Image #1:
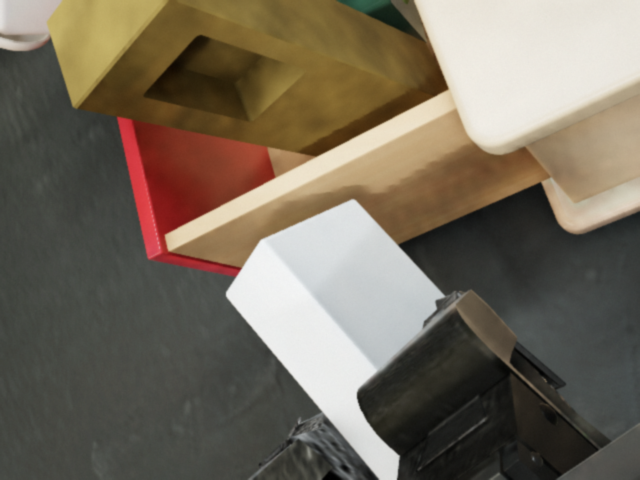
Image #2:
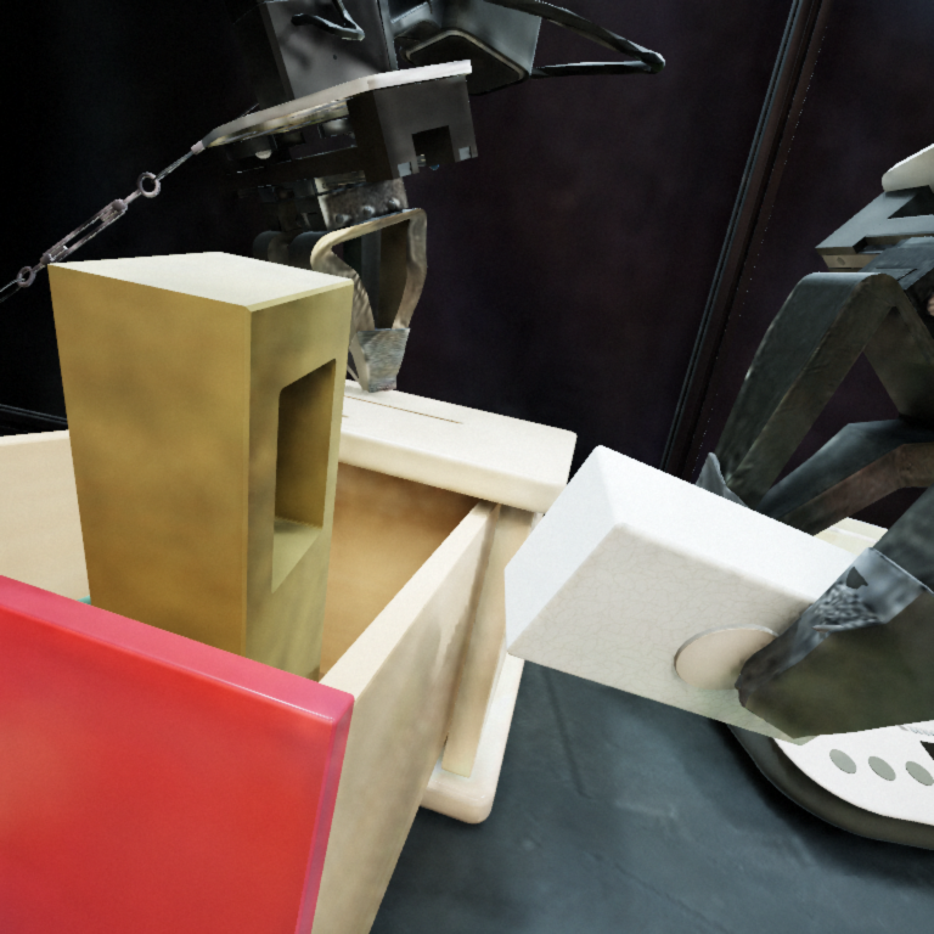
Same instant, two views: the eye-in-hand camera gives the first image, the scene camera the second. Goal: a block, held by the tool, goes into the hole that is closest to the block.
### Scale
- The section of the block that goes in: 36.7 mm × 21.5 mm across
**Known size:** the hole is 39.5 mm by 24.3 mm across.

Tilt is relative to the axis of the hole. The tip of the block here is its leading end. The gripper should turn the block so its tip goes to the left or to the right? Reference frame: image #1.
So the tip goes to the right.
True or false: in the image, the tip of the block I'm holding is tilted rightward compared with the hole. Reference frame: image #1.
False
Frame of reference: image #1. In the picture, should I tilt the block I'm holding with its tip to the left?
No
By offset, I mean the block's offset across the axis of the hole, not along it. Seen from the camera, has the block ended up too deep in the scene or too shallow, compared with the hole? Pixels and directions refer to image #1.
Too deep
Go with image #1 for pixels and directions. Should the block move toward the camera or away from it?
toward
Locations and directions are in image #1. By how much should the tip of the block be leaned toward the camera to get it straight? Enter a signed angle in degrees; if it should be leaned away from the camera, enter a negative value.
-5°
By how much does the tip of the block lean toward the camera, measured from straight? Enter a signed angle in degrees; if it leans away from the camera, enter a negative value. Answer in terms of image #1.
5°
